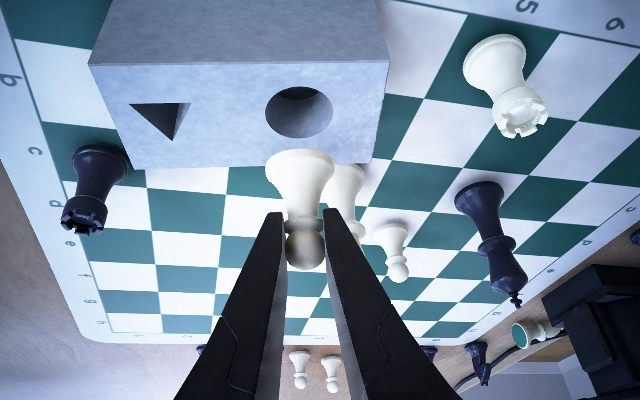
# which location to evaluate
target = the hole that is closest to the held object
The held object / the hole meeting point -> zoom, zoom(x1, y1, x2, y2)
zoom(140, 70, 420, 350)
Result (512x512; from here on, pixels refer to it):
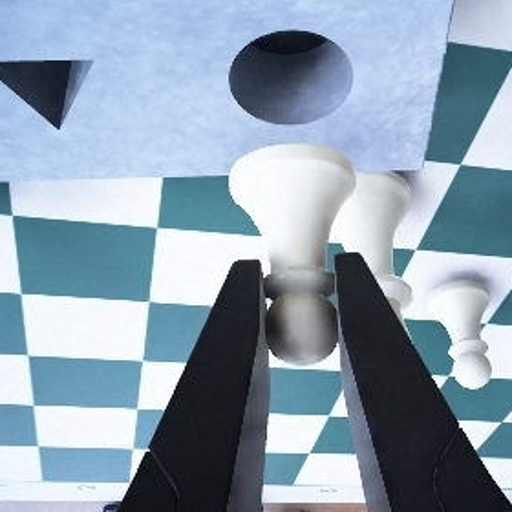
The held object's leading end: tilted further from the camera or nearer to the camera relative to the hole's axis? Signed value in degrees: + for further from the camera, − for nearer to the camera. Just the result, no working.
-14
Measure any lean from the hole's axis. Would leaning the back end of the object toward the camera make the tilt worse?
No
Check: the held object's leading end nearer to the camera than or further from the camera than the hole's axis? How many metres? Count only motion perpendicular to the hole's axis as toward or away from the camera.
further, 0.004 m
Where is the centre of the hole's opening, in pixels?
(291, 80)
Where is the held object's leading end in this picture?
(292, 171)
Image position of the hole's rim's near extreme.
(288, 30)
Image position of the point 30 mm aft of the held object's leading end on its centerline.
(303, 349)
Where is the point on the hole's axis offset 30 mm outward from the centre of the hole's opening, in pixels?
(299, 216)
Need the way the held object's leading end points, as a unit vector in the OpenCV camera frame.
[-0.07, -0.91, 0.40]
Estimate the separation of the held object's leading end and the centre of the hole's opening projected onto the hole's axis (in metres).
0.017 m
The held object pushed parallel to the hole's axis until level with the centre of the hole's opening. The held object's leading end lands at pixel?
(288, 98)
